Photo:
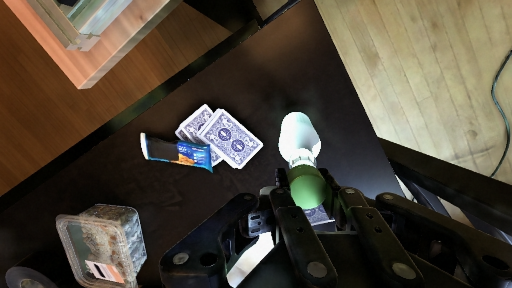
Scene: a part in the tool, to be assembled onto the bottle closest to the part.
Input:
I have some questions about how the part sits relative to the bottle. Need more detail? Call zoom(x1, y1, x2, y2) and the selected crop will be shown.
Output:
zoom(240, 140, 340, 240)
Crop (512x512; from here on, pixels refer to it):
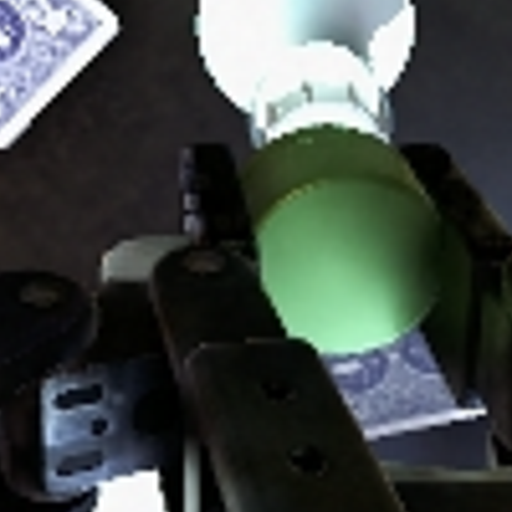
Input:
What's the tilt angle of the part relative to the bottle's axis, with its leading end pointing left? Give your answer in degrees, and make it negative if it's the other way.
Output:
7
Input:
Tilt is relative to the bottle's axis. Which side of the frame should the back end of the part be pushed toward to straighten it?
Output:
Left
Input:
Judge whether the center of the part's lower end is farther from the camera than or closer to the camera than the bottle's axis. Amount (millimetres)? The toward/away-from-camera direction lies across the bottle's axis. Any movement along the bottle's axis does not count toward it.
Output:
7 mm closer
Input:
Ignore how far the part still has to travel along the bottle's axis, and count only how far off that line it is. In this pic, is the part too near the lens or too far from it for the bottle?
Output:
Too near
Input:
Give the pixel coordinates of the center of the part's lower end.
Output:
(323, 211)
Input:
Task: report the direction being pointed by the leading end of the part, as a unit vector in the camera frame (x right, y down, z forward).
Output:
[0.03, -0.29, 0.96]
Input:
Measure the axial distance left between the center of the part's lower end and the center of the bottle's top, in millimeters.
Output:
32
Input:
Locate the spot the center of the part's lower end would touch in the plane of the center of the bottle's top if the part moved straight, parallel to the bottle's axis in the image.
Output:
(309, 119)
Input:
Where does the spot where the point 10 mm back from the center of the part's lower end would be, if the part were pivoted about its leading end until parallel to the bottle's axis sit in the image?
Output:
(328, 247)
